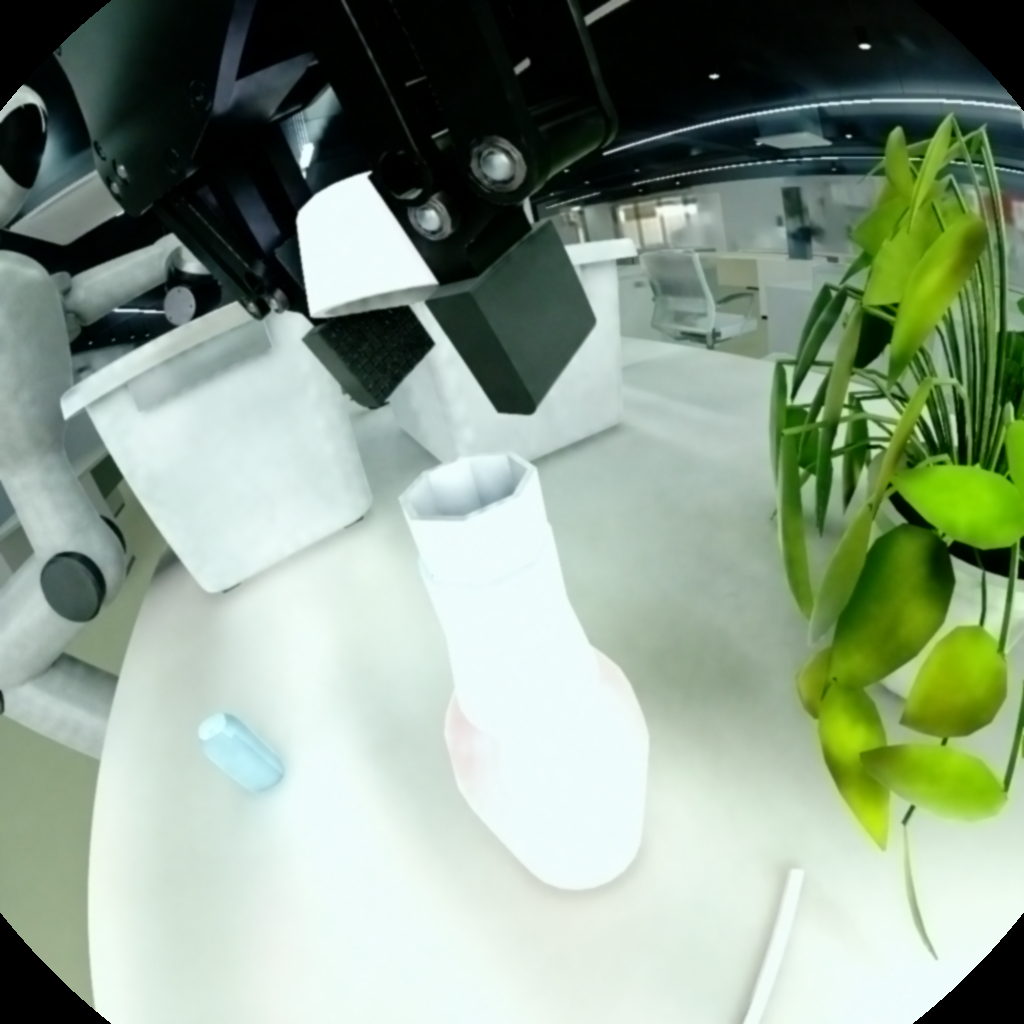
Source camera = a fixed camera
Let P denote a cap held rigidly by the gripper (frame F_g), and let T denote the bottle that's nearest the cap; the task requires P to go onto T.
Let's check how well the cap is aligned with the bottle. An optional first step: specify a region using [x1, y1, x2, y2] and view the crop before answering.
[100, 140, 630, 670]
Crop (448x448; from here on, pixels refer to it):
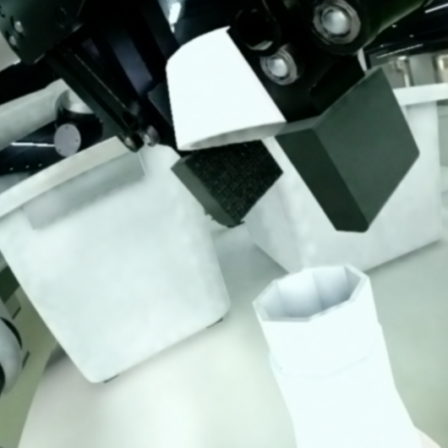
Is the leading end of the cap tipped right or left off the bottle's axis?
left
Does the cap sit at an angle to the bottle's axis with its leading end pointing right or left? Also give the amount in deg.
left, 6 degrees
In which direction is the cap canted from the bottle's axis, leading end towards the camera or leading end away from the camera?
towards
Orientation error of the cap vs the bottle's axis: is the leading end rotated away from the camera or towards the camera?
towards
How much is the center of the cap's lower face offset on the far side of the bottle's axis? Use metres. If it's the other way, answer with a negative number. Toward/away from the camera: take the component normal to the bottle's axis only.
-0.0001
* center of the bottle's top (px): (309, 289)
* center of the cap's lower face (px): (262, 132)
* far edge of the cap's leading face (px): (263, 138)
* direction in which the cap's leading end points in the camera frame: [0.12, 0.90, 0.41]
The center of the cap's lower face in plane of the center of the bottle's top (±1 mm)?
no
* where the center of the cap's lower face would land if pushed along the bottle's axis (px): (306, 290)
